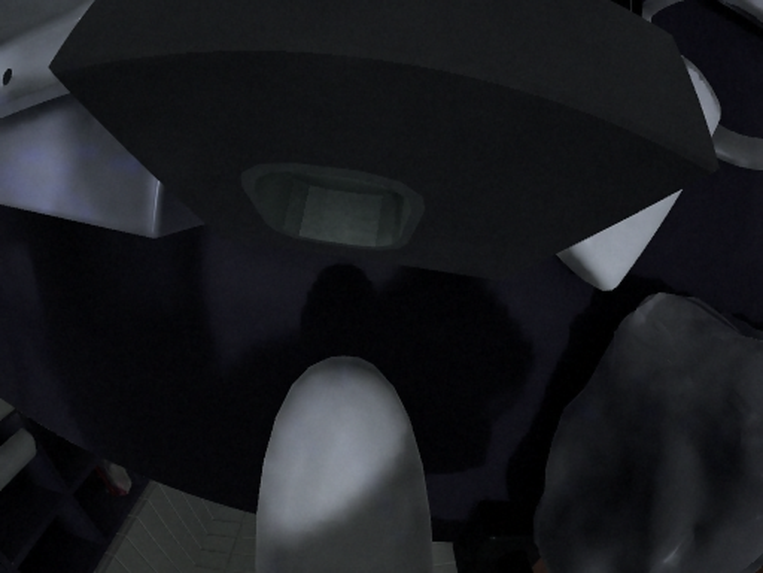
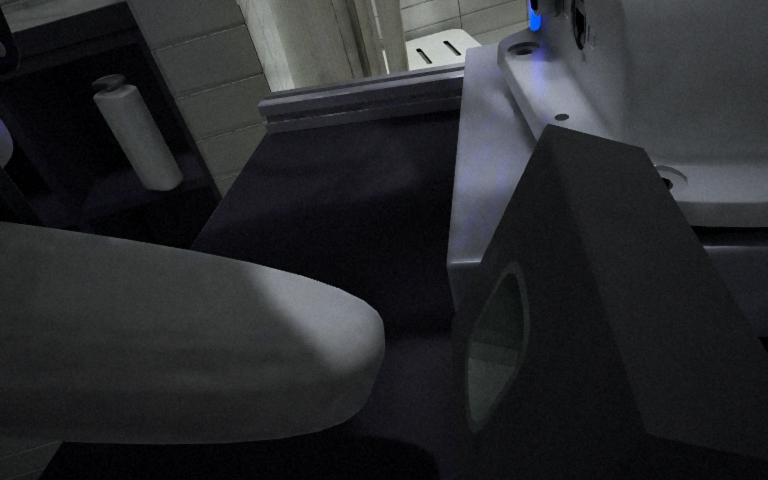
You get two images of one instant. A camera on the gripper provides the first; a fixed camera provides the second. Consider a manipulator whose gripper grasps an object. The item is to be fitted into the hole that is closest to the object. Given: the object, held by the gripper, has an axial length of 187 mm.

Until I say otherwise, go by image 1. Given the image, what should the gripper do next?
Tilt the object's tail end 7° left, pivoting on its leading end. Shift the object 7 mm left and 8 mm toward the camera. Then guide it straight in.
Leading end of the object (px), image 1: (344, 357)
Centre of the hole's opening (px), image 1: (333, 216)
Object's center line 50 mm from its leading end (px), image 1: (345, 556)
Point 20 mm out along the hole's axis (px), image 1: (317, 311)
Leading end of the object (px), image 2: (377, 364)
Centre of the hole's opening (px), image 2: (492, 347)
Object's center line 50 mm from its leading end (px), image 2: (174, 343)
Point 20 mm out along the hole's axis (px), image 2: (418, 330)
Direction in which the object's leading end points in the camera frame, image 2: [0.98, 0.14, 0.17]
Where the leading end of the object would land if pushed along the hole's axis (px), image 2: (482, 386)
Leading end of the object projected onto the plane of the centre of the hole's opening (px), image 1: (362, 233)
